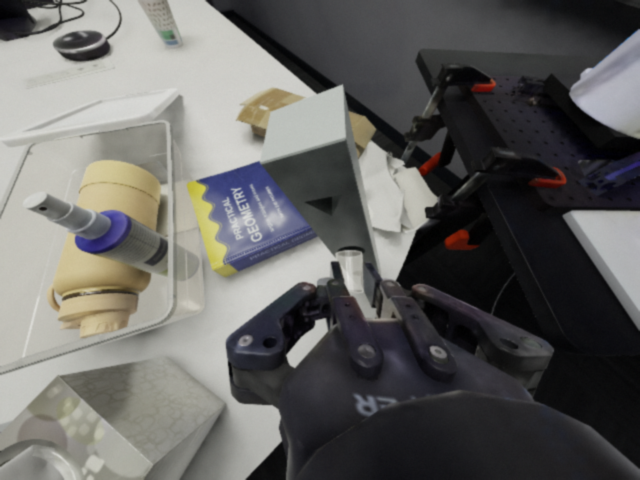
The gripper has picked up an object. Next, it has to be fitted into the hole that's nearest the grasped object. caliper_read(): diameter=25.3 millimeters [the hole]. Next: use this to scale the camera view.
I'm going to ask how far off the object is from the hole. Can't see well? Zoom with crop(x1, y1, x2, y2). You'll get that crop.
crop(300, 210, 400, 310)
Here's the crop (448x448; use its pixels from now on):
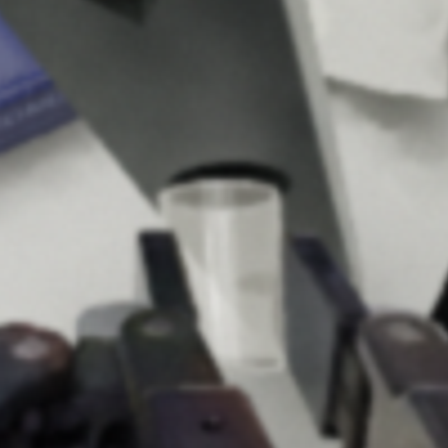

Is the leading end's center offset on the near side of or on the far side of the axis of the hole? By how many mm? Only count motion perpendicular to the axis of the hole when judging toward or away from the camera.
Can't tell exactly from this view: somewhere between 10.0 mm to the near side and 1.0 mm to the far side. I'd look again from closer, or from another side.

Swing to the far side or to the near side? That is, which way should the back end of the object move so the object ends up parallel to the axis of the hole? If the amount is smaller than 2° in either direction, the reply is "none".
Near side
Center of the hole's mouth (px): [228, 186]
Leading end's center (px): [218, 195]
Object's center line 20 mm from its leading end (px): [223, 294]
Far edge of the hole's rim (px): [229, 208]
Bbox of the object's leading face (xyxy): [159, 179, 279, 210]
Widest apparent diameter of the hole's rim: 125 px
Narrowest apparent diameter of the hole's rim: 46 px
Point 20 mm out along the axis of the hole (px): [233, 282]
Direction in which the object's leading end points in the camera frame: [0.01, -0.94, 0.33]
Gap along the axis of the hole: 2.0 mm
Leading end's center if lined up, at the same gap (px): [229, 195]
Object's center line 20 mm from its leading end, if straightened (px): [223, 292]
